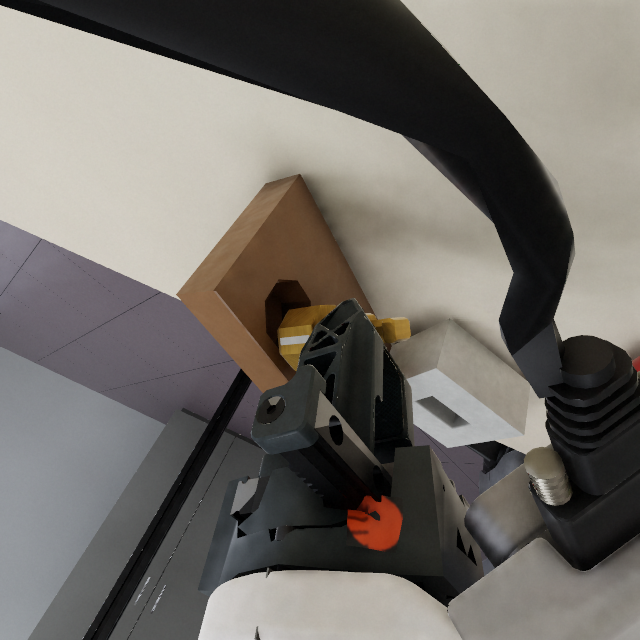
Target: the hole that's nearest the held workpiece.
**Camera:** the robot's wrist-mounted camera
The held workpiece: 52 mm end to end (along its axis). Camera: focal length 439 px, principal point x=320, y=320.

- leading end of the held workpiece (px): x=294, y=339
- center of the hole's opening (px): x=289, y=315
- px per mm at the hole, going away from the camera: 1.4
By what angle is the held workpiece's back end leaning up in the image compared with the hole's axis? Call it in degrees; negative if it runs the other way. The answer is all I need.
4
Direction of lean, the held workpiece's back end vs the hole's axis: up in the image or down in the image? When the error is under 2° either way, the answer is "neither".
up
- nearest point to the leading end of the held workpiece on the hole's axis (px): x=293, y=315
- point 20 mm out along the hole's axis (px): x=327, y=314
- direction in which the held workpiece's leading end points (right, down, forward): [-0.81, 0.10, 0.58]
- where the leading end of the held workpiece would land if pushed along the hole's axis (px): x=291, y=340
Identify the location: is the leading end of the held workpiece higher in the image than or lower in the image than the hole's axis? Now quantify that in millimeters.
10.6 mm lower
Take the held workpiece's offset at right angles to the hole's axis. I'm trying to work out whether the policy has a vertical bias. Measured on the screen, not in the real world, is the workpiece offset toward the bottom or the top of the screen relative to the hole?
Bottom
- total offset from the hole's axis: 10.6 mm
